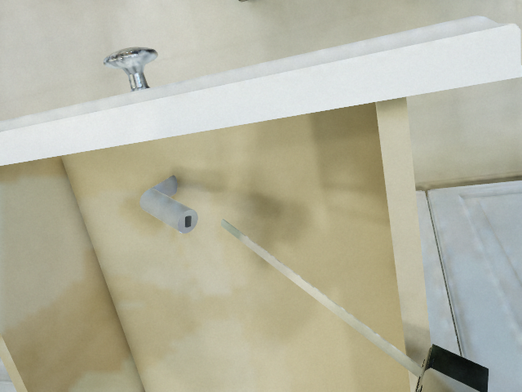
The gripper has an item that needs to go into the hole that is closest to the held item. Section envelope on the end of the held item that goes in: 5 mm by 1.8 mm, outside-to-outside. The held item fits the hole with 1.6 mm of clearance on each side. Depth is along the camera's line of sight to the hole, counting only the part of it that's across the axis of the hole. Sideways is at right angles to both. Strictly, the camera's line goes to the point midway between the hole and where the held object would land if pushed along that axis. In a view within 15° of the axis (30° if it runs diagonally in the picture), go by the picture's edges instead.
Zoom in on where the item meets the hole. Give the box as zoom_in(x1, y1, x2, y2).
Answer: zoom_in(170, 170, 270, 270)
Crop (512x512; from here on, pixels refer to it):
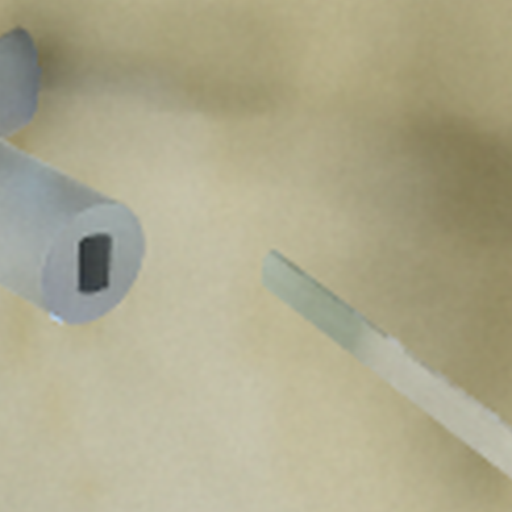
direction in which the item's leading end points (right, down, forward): [-0.66, -0.41, 0.63]
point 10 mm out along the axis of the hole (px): [146, 293]
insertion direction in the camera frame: [-0.74, -0.32, 0.59]
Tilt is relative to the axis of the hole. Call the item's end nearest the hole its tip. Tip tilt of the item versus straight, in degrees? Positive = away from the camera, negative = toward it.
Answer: +2°
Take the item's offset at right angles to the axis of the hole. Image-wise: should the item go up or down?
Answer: Down
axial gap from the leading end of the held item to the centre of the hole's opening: 26.3 mm
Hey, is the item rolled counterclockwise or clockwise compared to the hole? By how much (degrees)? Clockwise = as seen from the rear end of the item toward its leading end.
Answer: Unclear from this view: probably between 34° clockwise and 1° counterclockwise. I'd look again from closer, or from another side.
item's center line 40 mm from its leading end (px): [495, 439]
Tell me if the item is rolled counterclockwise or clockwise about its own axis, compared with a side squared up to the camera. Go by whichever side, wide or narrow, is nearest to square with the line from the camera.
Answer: counterclockwise
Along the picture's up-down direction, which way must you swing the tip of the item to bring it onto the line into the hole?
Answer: Downward
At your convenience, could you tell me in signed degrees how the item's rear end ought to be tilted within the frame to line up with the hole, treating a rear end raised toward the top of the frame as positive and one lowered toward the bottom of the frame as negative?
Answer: +7°
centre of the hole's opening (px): [94, 263]
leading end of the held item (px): [266, 265]
